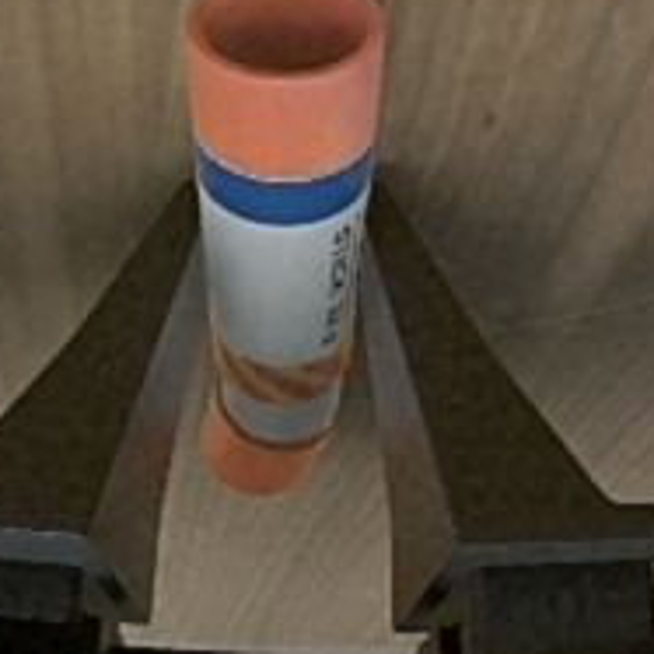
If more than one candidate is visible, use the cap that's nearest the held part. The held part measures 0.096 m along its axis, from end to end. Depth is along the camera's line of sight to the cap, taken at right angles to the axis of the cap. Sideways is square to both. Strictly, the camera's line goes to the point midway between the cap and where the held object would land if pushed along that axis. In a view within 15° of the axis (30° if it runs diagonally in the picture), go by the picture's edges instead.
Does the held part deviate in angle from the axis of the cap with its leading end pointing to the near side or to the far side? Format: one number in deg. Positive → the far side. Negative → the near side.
5

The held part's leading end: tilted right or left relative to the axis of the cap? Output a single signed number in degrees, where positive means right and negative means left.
11

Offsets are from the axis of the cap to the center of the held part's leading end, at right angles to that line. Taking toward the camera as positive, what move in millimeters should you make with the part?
-1.6 mm

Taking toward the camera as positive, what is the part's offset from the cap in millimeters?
1.6 mm
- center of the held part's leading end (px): (281, 390)
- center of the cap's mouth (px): (278, 396)
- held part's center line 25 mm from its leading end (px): (282, 324)
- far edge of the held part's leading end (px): (299, 345)
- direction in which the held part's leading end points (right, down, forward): [0.04, 0.65, 0.76]
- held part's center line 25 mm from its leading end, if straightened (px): (309, 324)
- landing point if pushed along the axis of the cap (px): (276, 402)
